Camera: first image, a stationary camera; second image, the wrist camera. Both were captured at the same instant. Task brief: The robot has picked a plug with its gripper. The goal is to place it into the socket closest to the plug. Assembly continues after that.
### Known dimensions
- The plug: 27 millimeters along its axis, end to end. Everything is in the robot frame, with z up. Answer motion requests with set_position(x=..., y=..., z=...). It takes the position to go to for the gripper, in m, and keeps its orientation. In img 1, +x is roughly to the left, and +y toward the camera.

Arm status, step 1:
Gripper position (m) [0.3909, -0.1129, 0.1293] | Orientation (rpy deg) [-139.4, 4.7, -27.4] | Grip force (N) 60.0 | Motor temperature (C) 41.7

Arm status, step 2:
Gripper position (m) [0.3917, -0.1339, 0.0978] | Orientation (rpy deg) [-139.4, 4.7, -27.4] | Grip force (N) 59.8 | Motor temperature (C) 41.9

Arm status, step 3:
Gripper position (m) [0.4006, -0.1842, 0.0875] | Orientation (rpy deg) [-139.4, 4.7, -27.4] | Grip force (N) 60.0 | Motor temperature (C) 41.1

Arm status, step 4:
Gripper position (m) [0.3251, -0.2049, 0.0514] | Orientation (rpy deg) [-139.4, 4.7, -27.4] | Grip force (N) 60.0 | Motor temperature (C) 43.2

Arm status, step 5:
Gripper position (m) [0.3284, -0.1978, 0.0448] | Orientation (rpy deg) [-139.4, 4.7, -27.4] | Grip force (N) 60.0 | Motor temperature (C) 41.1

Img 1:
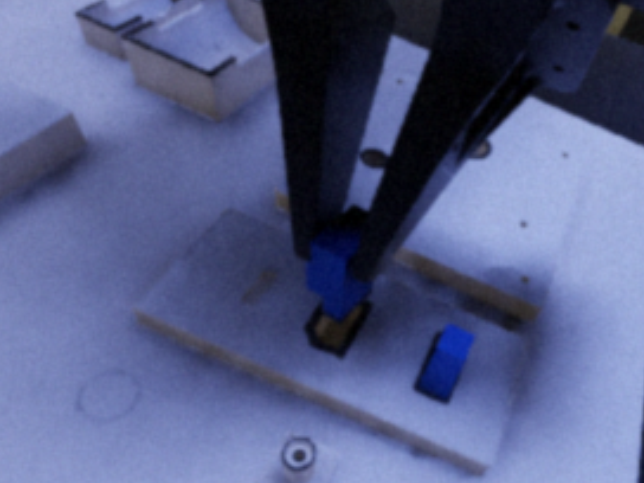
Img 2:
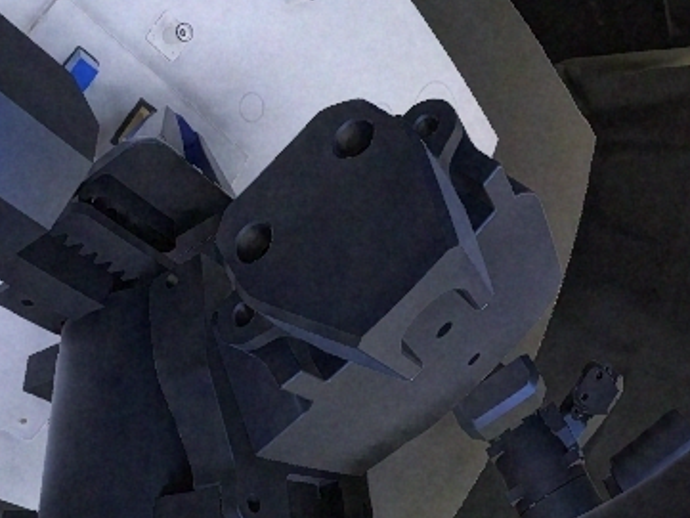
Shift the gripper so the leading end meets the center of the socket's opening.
set_position(x=0.3300, y=-0.1979, z=0.0343)
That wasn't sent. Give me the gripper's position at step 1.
[0.3909, -0.1129, 0.1293]
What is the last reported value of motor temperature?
41.1 C
